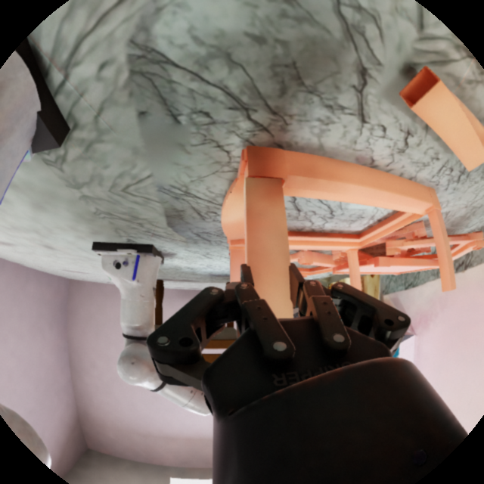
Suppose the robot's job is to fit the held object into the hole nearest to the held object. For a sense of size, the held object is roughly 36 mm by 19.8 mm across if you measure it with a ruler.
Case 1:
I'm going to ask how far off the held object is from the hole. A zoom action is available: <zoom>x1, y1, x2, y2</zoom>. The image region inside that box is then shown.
<zoom>190, 160, 370, 340</zoom>
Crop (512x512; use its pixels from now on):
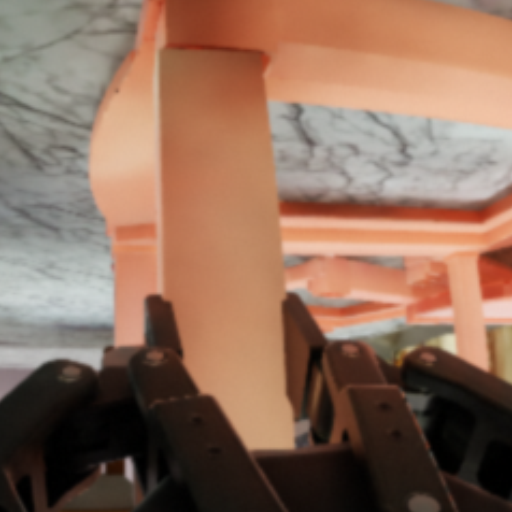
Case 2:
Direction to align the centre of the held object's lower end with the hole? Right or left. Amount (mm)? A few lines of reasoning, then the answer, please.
Leading end at [206, 66], hole at [216, 66]
Gap along the axis ≈ 1.0 mm
Pushed straight in, it lands at [206, 64]
Its miss has a component of 10.1 px left
Scale that way ≈ 2.84 px/mm
Offset = 10.1 / 2.84 = 3.6 mm
=> Right, 3.6 mm
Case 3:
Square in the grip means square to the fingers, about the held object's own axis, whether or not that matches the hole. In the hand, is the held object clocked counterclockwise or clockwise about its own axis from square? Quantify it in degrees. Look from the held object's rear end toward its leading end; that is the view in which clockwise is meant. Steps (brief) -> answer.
Across its leading end, its midline runs from [154, 65] to [256, 68]
Square in the fingers, that would run from [154, 64] to [256, 68]
So it's rolled about 0°
=> 0°
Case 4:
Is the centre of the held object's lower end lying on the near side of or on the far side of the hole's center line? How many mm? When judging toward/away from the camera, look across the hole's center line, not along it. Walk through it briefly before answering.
Leading end at [206, 66], hole at [216, 66]
Gap along the axis ≈ 1.0 mm
Pushed straight in, it lands at [206, 64]
Its miss has a component of 2.5 px to the near side
Scale that way ≈ 1.53 px/mm
Offset = 2.5 / 1.53 = 1.6 mm
=> Near side, 1.6 mm
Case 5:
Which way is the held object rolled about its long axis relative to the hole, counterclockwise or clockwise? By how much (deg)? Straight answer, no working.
Counterclockwise, 4°
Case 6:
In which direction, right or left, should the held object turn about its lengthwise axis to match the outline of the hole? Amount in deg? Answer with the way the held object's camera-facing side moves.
Right, 4°
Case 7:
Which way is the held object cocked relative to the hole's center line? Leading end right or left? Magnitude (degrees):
0°
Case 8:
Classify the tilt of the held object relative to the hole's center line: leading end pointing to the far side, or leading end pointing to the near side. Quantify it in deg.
Far side, 2°
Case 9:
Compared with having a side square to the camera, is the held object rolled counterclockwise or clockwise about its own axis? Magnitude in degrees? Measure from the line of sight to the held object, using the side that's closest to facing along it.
Clockwise, 10°
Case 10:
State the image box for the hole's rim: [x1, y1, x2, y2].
[160, 45, 274, 84]
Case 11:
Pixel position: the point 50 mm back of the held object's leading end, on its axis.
[215, 198]
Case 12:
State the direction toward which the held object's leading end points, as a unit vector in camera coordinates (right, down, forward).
[-0.01, -0.95, 0.32]
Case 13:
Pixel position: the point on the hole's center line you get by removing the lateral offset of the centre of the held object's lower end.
[216, 68]
